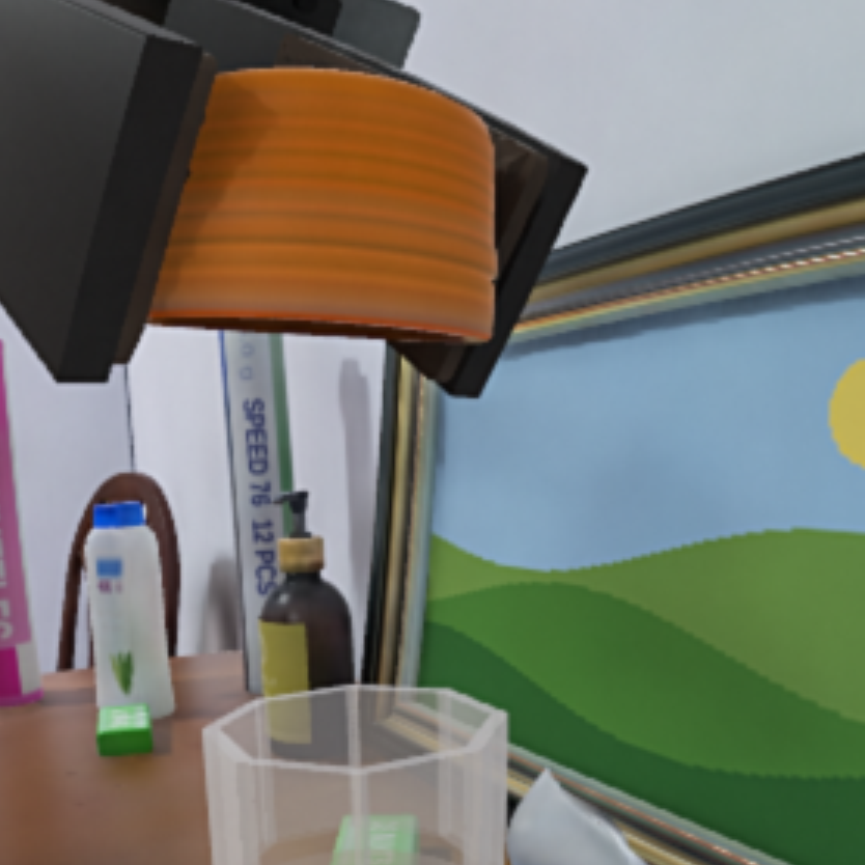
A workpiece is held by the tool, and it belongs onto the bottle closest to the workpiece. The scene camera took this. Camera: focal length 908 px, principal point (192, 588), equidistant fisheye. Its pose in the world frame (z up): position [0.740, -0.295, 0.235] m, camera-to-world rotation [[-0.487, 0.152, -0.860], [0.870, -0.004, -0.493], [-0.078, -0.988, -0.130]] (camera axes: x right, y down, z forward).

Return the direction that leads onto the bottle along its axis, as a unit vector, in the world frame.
[0.00, 0.00, -1.00]

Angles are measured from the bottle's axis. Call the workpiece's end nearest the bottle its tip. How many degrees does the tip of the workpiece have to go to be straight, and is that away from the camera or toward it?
6°, toward the camera

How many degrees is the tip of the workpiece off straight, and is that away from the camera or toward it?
6°, away from the camera

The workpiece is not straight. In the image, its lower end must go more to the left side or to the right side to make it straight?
right

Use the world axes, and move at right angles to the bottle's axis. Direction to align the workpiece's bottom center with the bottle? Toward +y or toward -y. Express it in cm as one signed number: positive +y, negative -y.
0.28

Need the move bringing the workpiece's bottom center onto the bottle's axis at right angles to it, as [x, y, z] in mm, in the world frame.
[1.1, 2.8, 0.0]

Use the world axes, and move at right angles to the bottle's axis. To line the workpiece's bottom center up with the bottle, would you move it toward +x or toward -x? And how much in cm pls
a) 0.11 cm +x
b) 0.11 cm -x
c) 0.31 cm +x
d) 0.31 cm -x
a

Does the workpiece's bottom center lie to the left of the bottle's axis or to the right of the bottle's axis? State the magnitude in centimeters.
left, 0.22 cm

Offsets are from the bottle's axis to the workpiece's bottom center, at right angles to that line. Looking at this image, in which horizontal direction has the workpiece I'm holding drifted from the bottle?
To the left.
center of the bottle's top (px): (355, 722)
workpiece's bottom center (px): (304, 328)
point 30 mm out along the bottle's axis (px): (334, 368)

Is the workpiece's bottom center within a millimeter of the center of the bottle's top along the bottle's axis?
no
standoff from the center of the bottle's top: 3.38 cm
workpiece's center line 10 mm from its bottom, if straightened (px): (294, 217)
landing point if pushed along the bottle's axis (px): (330, 717)
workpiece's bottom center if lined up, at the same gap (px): (330, 323)
